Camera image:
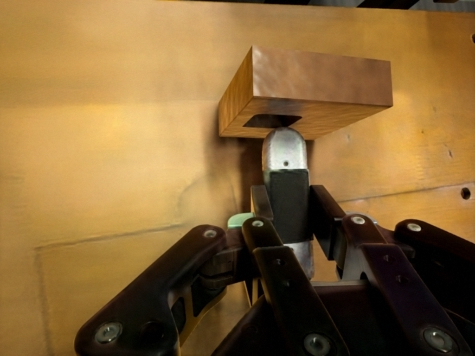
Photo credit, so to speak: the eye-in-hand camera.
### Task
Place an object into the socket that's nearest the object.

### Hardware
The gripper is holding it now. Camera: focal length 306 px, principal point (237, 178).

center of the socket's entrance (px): (271, 121)
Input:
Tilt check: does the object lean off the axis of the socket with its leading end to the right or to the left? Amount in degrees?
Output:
left, 1°
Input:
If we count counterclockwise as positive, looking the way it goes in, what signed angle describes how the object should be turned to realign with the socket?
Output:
-18°
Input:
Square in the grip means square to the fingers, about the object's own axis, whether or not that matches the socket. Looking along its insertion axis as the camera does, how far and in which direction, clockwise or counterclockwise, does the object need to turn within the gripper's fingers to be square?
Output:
It needs to turn 5° clockwise in the fingers.
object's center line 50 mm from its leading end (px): (286, 219)
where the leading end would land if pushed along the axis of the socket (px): (281, 128)
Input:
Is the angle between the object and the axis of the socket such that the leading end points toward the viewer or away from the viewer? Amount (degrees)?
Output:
away, 5°
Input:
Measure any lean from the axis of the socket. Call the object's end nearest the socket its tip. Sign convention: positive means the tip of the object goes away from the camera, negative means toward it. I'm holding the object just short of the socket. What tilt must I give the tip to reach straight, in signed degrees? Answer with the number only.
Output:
-5
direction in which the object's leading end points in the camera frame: [-0.03, -0.98, 0.18]
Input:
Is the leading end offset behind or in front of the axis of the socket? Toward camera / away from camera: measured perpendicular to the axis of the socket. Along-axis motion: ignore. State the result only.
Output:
behind
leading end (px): (281, 132)
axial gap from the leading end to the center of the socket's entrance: 2.1 mm
